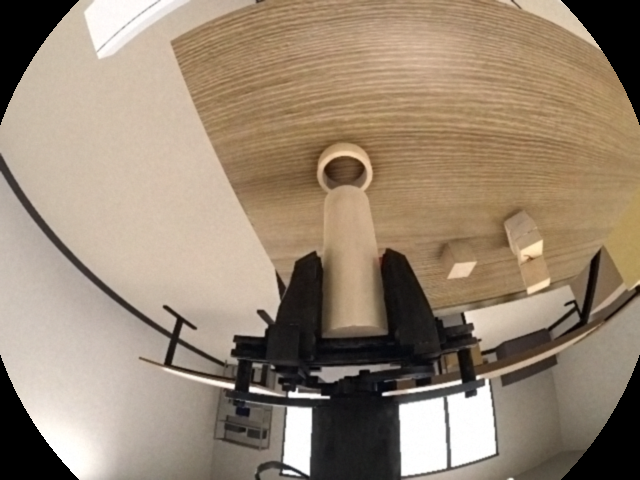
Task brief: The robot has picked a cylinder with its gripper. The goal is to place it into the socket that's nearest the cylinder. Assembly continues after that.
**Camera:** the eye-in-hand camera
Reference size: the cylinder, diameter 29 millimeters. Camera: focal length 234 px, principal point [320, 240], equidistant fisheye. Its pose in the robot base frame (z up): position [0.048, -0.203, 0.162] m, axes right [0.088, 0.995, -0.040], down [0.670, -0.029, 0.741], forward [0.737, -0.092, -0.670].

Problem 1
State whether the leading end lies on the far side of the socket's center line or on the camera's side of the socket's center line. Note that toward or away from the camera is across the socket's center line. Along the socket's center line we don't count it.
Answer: far side
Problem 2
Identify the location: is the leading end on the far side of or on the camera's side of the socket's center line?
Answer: far side
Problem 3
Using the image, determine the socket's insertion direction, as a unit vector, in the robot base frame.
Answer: [0.00, 0.00, -1.00]
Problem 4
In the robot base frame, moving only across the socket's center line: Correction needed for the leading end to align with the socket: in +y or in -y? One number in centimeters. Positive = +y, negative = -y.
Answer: 0.0
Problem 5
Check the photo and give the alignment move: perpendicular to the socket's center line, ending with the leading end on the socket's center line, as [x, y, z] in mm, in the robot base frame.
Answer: [-5.4, 0.2, 0.0]
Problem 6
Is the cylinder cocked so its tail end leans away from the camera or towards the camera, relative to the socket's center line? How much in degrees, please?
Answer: towards, 1°
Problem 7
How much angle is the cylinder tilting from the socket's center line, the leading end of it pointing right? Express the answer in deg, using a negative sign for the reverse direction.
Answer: -1
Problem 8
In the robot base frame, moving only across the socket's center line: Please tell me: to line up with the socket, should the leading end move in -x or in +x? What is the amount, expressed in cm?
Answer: -x, 0.5 cm
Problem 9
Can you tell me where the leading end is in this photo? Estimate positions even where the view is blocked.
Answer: [346, 203]
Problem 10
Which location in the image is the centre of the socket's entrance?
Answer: [344, 175]
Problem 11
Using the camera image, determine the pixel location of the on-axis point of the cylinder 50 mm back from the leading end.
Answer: [351, 263]
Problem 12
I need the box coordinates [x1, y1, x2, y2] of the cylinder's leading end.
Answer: [324, 184, 368, 219]
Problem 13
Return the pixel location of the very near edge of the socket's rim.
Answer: [343, 155]
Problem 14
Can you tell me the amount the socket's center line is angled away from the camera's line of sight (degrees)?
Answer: 32°
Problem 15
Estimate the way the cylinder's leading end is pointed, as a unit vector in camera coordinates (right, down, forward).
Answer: [0.03, -0.73, 0.68]
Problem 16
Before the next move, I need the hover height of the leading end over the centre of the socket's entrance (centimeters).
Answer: 2.6 cm
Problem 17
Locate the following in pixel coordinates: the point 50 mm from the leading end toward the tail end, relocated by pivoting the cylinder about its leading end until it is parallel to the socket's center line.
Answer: [350, 264]
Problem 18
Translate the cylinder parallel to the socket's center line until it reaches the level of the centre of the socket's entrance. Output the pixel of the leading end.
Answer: [344, 181]
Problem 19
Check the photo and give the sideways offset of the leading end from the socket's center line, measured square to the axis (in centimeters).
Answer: 0.5 cm
